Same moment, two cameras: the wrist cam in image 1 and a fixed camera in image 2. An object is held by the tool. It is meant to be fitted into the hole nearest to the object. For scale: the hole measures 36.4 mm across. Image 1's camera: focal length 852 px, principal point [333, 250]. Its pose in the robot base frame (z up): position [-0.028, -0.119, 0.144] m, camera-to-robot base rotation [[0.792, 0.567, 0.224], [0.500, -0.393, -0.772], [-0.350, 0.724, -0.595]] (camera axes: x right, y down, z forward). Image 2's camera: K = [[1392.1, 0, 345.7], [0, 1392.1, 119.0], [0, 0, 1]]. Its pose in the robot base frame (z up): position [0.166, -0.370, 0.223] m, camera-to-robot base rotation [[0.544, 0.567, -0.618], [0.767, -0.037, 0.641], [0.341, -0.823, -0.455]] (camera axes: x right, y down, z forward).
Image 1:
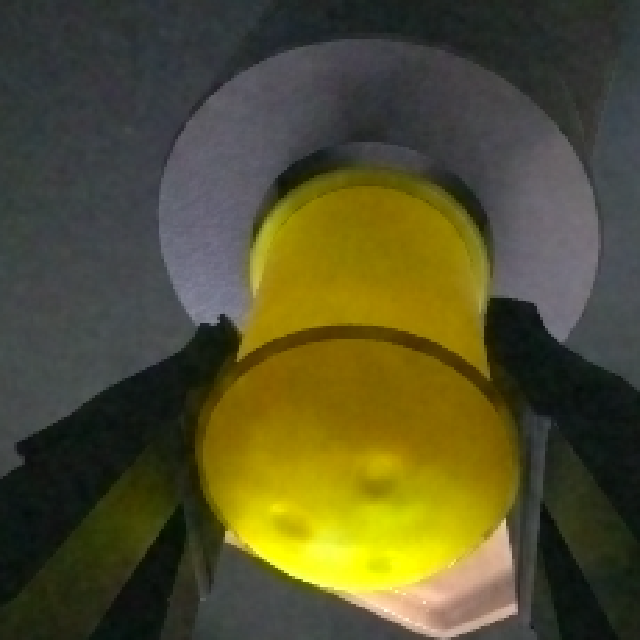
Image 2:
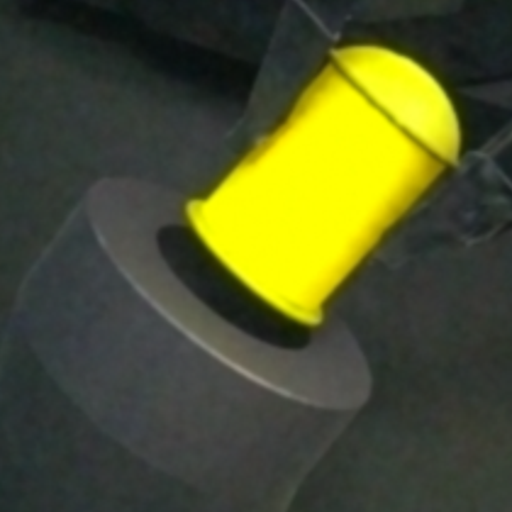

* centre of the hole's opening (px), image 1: [371, 253]
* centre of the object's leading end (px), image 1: [368, 275]
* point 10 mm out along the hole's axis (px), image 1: [363, 291]
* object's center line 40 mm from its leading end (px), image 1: [356, 460]
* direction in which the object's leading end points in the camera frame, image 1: [0.07, -0.45, 0.89]
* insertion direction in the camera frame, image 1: [0.14, -0.53, 0.83]
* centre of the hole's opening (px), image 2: [234, 285]
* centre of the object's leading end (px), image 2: [251, 265]
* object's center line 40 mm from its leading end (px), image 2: [390, 111]
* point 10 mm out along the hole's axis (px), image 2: [264, 246]
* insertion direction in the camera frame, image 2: [-0.60, 0.78, 0.19]
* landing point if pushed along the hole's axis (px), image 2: [235, 286]
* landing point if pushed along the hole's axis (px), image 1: [372, 255]
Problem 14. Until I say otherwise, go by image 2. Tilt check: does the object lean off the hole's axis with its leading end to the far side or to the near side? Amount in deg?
near side, 6 deg
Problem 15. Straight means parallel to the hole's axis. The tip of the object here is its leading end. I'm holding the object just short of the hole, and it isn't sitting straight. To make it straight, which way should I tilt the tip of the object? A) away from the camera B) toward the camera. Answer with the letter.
A
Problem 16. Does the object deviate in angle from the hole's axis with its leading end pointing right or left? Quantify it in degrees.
left, 5 deg
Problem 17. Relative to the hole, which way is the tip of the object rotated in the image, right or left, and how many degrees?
Left, 5 degrees
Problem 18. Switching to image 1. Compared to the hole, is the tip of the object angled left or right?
Left.
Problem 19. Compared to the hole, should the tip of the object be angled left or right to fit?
Right.
